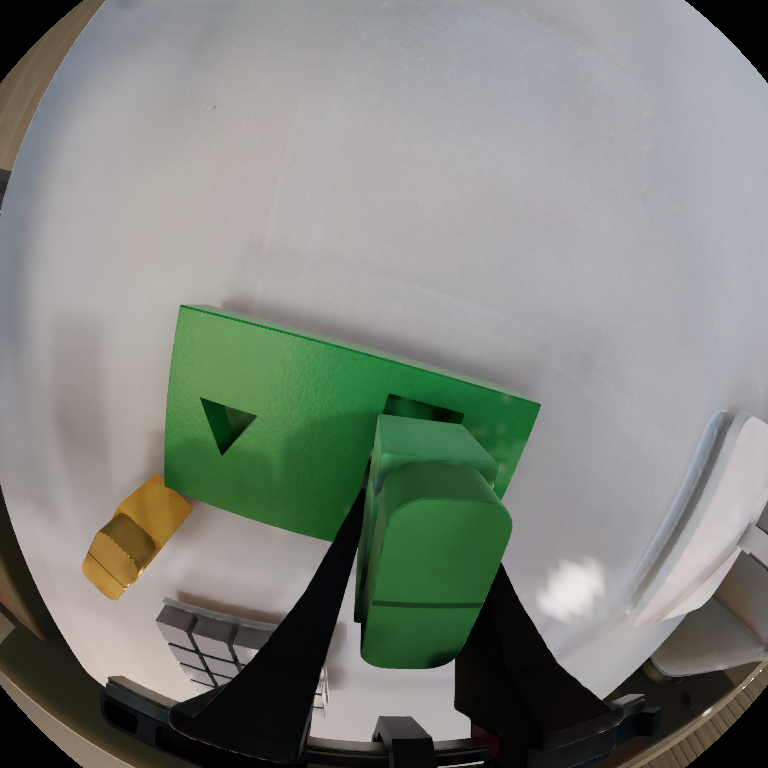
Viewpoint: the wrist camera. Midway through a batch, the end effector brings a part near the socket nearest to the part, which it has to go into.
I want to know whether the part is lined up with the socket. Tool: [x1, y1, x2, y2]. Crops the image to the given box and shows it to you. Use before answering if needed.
[150, 320, 530, 700]
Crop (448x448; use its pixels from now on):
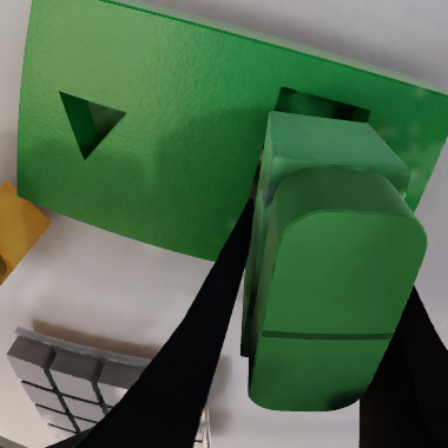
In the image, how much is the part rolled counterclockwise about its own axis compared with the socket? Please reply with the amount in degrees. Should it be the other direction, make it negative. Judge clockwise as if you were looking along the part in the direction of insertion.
7.3
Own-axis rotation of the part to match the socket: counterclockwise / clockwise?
clockwise
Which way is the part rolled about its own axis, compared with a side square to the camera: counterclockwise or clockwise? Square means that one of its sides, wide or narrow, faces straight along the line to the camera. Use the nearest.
clockwise
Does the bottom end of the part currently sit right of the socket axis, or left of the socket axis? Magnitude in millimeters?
0.4 mm left
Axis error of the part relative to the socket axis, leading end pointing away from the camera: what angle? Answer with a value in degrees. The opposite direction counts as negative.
2.9
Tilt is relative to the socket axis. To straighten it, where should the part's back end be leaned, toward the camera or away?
It should be leaned away from the camera.
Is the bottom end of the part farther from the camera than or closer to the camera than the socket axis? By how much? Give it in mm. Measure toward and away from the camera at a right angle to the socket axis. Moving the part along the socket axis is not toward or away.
2.4 mm farther
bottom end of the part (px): (302, 208)
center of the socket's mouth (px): (299, 181)
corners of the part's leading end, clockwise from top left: (269, 110), (368, 123), (329, 284), (244, 277)
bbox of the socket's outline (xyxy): [234, 86, 371, 256]
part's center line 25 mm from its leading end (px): (311, 251)
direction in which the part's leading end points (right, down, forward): [-0.03, -0.16, 0.99]
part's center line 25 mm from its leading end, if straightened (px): (310, 255)
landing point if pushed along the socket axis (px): (299, 187)
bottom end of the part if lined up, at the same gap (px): (303, 201)
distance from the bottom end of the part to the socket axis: 2.4 mm
